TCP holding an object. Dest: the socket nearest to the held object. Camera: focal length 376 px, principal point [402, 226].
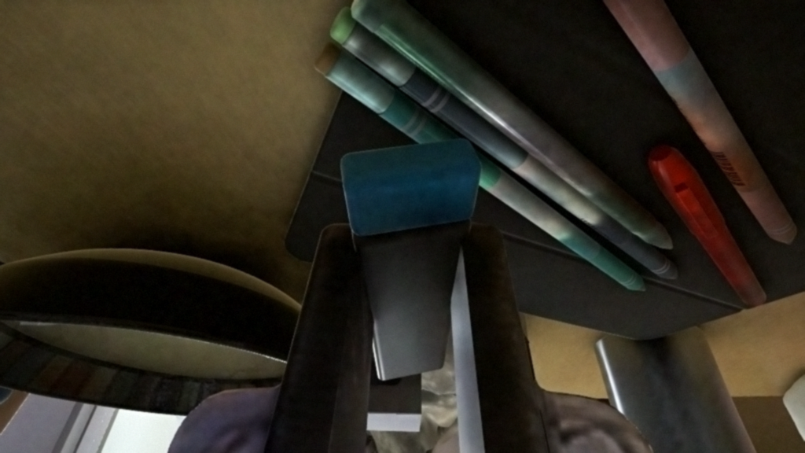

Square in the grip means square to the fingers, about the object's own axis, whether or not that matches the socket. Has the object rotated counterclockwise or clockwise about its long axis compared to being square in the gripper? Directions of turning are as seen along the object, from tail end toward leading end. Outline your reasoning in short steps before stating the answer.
Across its leading end, its midline runs from [376, 370] to [441, 357]
Square in the fingers, that would run from [376, 362] to [442, 364]
So it's rolled about 13° counterclockwise
So: counterclockwise
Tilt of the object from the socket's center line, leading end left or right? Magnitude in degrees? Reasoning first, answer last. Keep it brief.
Leading end at [409, 363]
50 mm back along its center line: [410, 256]
If it were straight, that would be at [408, 277]
The difference has a component of 1.6 px right
At about 5.91 px/mm, that's 1.6 / 5.91 = 0.3 mm
Its tail end leans asin(0.3 / 50) = 0° that way
So: 0°
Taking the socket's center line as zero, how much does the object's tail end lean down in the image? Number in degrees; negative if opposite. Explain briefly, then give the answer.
Leading end at [409, 363]
50 mm back along its center line: [410, 256]
If it were straight, that would be at [408, 277]
The difference has a component of 22.5 px up in the image
At about 5.18 px/mm, that's 22.5 / 5.18 = 4.3 mm
Its tail end leans asin(4.3 / 50) = 5° that way, so its leading end points down in the image
So: -5
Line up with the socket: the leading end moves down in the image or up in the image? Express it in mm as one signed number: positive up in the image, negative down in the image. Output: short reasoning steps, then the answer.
Leading end at [409, 363], socket at [366, 365]
Gap along the axis ≈ 24.2 mm
Pushed straight in, it lands at [409, 384]
Its miss has a component of 19.8 px down in the image
Scale that way ≈ 3.15 px/mm
Offset = 19.8 / 3.15 = 6.3 mm
So: 6.3
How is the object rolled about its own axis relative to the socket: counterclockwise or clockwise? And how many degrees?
counterclockwise, 13°
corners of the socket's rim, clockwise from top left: [334, 346], [401, 347], [400, 385], [329, 383]
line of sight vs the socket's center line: 16°
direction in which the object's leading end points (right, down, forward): [0.01, 0.65, 0.76]
